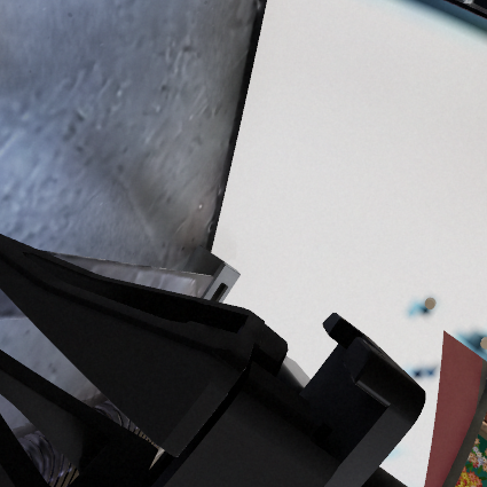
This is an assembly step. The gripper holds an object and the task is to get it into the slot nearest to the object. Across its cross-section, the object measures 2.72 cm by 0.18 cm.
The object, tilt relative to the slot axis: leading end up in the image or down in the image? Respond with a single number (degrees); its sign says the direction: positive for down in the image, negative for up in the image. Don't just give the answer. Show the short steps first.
Leading end at [203, 291]
50 mm back along its center line: [184, 290]
If it were straight, that would be at [205, 303]
The difference has a component of 12.1 px up in the image
At about 1.49 px/mm, that's 12.1 / 1.49 = 8.1 mm
Its rear end leans asin(8.1 / 50) = 9° that way, so its leading end points down in the image
Final answer: 9

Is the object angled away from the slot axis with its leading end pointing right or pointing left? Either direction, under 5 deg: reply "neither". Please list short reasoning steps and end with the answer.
Leading end at [203, 291]
50 mm back along its center line: [184, 290]
If it were straight, that would be at [205, 303]
The difference has a component of 21.5 px left
At about 1.51 px/mm, that's 21.5 / 1.51 = 14.2 mm
Its rear end leans asin(14.2 / 50) = 16° that way, so its leading end points right
Final answer: right

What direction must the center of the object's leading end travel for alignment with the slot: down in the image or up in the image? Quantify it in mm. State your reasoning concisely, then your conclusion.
Leading end at [203, 291], slot at [213, 301]
Gap along the axis ≈ 4.8 mm
Pushed straight in, it lands at [203, 290]
Its miss has a component of 11.3 px up in the image
Scale that way ≈ 1.28 px/mm
Offset = 11.3 / 1.28 = 8.8 mm
Final answer: down, 8.8 mm
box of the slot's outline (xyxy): [199, 282, 228, 320]
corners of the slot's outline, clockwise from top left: [221, 282], [228, 286], [206, 320], [199, 316]
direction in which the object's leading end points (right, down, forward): [0.33, 0.01, 0.94]
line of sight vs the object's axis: 15 deg
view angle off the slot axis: 11 deg
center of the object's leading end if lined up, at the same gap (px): [214, 302]
